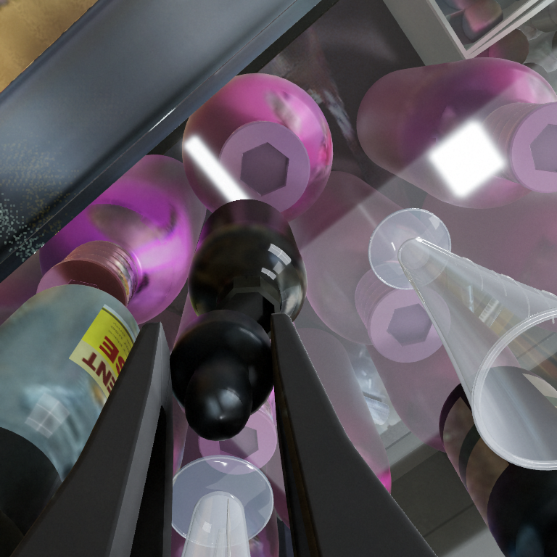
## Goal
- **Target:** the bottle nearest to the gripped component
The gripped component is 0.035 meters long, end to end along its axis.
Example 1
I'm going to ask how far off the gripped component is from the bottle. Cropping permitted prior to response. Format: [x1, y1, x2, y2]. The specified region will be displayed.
[110, 220, 430, 540]
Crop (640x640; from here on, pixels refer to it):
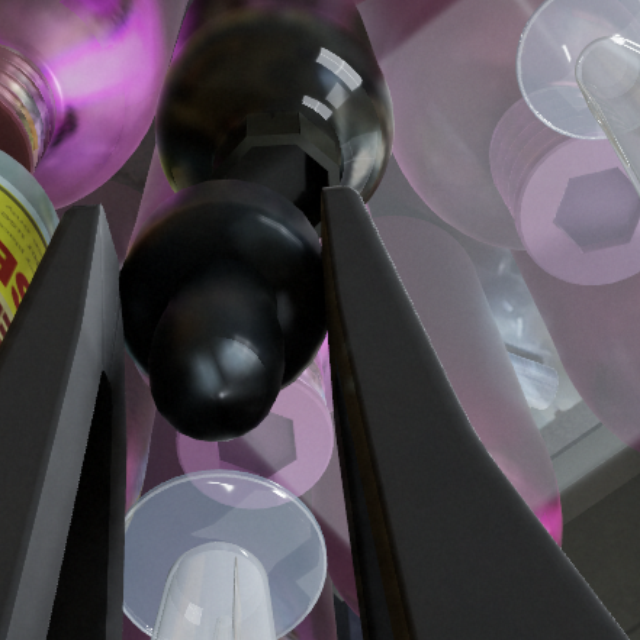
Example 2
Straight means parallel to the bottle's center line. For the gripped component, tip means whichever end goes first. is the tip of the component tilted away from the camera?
yes
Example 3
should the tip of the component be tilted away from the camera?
no
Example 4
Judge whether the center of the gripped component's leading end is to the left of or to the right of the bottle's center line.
Left
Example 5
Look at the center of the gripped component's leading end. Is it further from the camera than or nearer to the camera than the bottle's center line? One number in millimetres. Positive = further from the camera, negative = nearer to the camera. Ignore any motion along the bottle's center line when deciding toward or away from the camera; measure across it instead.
2.4
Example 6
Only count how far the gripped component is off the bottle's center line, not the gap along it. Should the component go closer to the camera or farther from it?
Closer
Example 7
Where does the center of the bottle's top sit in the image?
[276, 194]
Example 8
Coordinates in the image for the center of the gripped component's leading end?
[227, 273]
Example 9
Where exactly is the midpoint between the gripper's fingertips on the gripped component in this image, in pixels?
[217, 229]
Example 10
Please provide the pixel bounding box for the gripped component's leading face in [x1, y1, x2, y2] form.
[127, 177, 325, 367]
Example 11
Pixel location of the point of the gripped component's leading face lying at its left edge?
[127, 271]
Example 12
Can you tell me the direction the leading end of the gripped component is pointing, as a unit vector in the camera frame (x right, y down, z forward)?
[-0.06, -0.16, 0.99]
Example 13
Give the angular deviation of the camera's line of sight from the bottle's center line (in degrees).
22 deg
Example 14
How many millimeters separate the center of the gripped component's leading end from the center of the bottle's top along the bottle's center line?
18.3 mm
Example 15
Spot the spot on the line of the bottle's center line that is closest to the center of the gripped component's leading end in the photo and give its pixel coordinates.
[278, 255]
